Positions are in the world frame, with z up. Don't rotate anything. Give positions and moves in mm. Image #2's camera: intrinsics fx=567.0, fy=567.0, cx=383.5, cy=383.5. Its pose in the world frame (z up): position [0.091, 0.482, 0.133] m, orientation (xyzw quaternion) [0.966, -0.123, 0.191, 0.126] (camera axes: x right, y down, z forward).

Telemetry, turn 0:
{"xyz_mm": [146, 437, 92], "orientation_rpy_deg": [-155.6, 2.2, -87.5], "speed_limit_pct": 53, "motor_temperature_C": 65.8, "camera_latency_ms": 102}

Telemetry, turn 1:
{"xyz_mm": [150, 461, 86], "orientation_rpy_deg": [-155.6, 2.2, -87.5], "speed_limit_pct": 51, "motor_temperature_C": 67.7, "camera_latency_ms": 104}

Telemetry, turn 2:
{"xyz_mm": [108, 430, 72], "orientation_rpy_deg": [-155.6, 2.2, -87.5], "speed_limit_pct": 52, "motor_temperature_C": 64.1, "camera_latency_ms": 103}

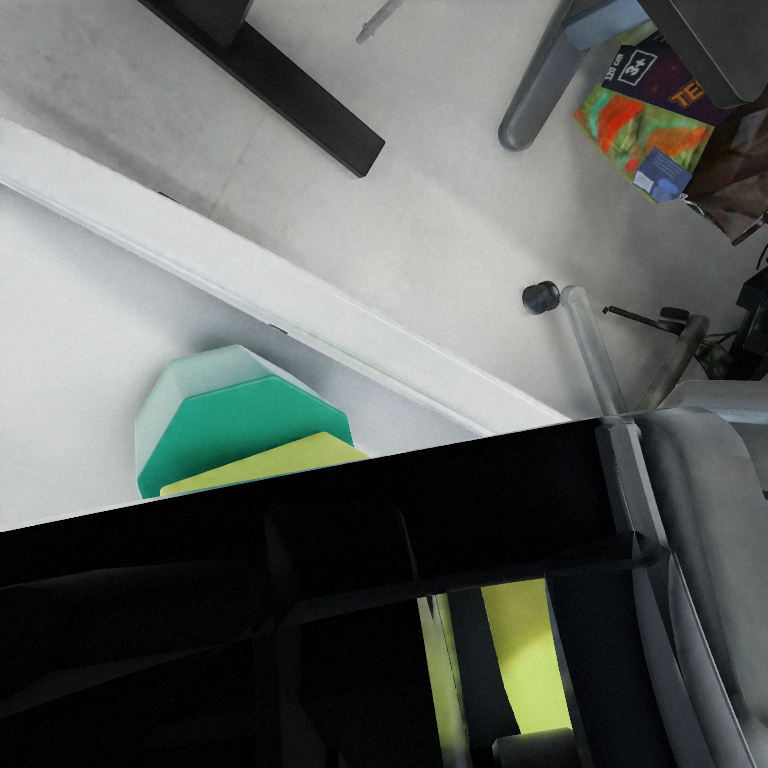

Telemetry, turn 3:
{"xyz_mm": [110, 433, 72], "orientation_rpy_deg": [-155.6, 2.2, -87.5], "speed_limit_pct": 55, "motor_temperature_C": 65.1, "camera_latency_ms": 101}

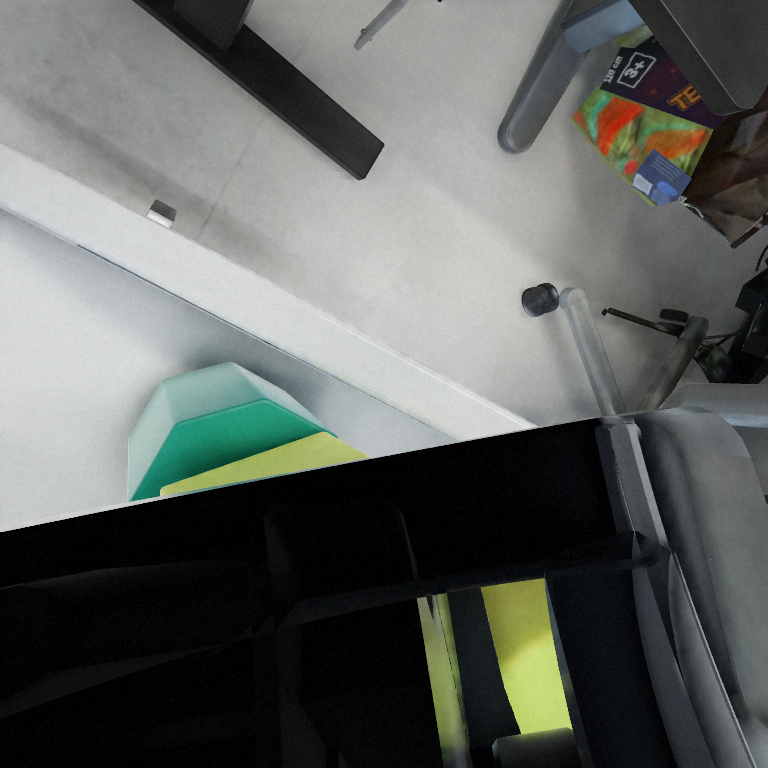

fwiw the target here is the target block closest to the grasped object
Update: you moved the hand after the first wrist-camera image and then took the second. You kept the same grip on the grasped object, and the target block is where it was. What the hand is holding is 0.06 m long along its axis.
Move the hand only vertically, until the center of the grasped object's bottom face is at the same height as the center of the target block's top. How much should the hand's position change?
[0, 0, -3]

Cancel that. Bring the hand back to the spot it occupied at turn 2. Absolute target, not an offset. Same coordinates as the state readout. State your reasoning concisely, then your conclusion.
Now at [110, 433, 72]
Move by [-2, -3, 0]
x: 110 - 2 = 108
y: 433 - 3 = 430
z: 72 + 0 = 72
Answer: [108, 430, 72]
